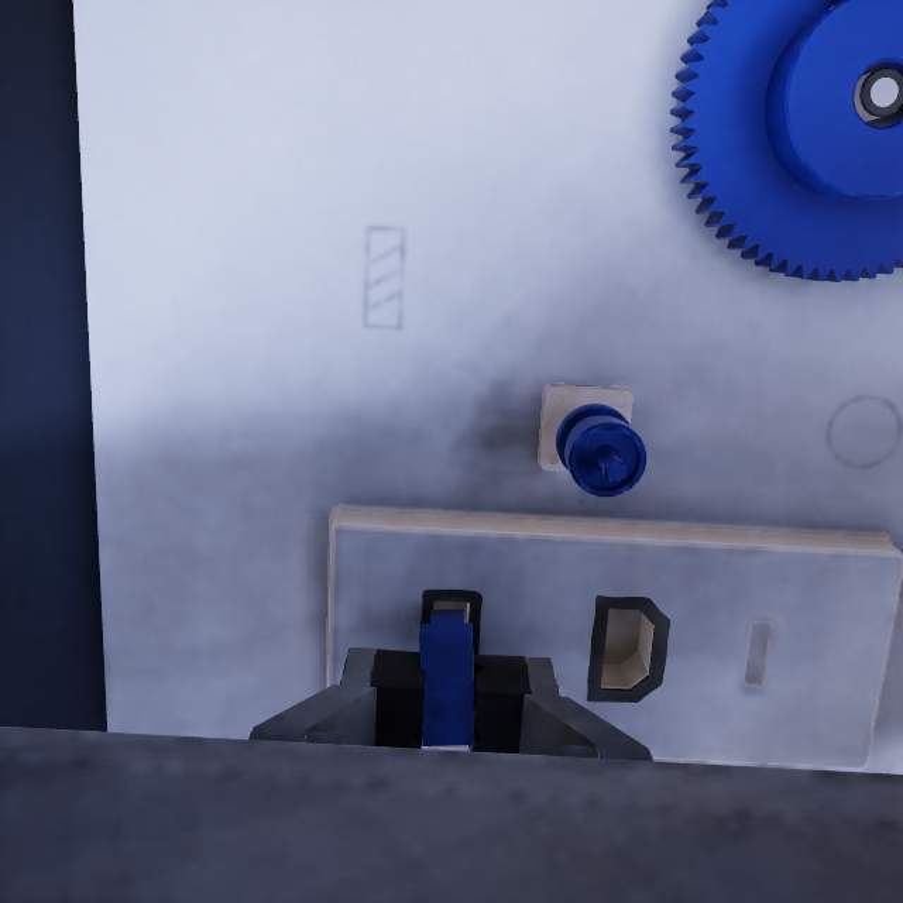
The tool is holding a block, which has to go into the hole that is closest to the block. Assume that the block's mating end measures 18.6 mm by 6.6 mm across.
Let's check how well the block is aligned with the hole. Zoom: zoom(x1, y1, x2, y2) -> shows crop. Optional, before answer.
zoom(350, 570, 560, 780)
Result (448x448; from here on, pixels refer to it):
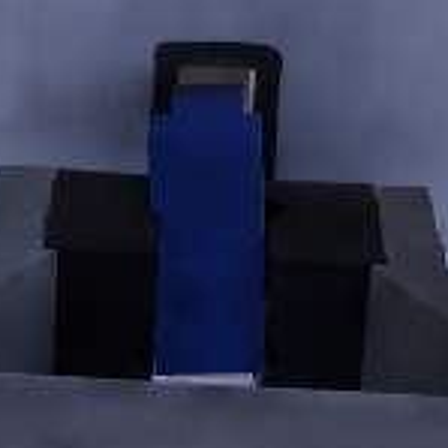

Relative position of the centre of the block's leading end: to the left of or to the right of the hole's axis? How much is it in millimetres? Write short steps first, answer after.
Leading end at (210, 173), hole at (212, 159)
Gap along the axis ≈ 4.3 mm
Pushed straight in, it lands at (210, 152)
Its miss has a component of 1.7 px left
Scale that way ≈ 10.28 px/mm
Offset = 1.7 / 10.28 = 0.2 mm
So: 0.2 mm left

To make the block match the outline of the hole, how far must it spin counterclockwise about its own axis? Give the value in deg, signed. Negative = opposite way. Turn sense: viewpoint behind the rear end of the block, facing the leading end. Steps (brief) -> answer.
Across its leading end, its midline runs from (175, 173) to (245, 172)
Matched to the hole, that would run from (175, 171) to (244, 174)
So it's rolled about 5° counterclockwise
So: -5

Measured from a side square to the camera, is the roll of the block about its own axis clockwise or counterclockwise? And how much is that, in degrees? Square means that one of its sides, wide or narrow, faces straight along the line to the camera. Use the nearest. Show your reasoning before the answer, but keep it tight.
Across its leading end, its midline runs from (175, 173) to (245, 172)
Square to the camera, that would run from (175, 172) to (245, 173)
So it's rolled about 2° counterclockwise
So: 2° counterclockwise

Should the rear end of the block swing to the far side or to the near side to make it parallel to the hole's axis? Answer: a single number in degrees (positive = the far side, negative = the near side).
-1

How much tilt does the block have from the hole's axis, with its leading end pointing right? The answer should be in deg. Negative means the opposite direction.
0

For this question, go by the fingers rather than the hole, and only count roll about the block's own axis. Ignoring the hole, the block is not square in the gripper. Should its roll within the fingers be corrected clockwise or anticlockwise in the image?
Clockwise

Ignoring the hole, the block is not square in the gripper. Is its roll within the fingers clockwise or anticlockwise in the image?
Anticlockwise

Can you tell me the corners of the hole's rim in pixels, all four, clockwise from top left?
(178, 64), (256, 68), (245, 251), (169, 248)

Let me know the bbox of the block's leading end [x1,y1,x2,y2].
[172, 82, 247, 261]

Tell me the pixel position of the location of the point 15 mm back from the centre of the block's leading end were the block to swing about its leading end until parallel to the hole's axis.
(209, 252)
